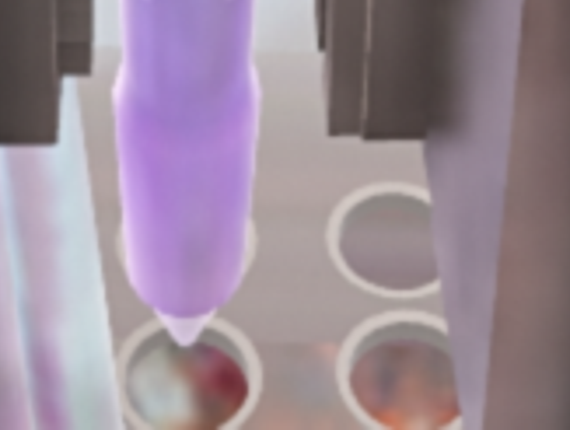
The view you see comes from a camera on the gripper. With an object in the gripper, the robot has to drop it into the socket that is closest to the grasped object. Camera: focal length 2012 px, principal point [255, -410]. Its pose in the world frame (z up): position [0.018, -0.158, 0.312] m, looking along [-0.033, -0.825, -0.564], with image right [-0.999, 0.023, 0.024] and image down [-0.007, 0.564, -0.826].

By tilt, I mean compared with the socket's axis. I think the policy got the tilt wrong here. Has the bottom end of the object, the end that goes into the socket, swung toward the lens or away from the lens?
away
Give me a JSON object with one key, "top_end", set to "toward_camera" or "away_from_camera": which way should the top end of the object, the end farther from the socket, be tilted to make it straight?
{"top_end": "away_from_camera"}
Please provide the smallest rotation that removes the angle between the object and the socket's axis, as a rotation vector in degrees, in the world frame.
[11, 0, 0]
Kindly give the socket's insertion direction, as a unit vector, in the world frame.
[0.00, 0.00, -1.00]
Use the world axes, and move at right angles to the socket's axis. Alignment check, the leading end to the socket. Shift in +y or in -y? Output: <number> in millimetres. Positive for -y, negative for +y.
-3.1
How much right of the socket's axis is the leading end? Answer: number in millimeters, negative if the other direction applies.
-0.2
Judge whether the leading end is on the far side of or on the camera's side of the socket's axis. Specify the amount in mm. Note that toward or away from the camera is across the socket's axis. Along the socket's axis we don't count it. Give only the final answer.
Far side, 3.1 mm
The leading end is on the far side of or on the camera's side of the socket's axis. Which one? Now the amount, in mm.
Far side, 3.1 mm
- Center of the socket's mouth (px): [187, 376]
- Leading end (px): [184, 340]
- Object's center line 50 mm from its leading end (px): [187, 50]
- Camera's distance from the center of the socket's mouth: 19.8 cm
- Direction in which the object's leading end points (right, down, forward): [-0.03, 0.70, 0.71]
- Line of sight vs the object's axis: 24°
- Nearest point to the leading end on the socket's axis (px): [187, 370]
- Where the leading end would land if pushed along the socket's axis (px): [184, 346]
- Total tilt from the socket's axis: 11°
